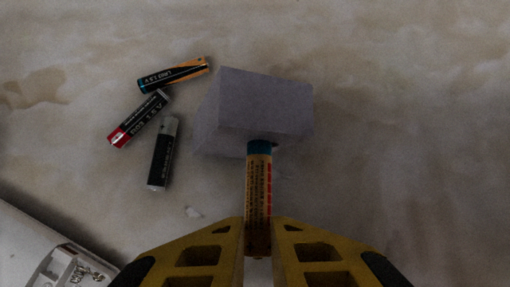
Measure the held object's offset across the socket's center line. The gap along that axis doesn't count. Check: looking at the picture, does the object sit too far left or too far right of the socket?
Too far left
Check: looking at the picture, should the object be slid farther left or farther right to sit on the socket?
Farther right
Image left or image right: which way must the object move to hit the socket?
Image right
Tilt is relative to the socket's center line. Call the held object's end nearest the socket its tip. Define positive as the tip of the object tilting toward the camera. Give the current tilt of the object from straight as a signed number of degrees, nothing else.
-5
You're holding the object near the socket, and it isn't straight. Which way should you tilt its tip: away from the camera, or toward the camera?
toward
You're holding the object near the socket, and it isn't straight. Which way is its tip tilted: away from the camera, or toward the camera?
away
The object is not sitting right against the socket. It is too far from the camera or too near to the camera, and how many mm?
Too near to the camera, by 9.0 mm.
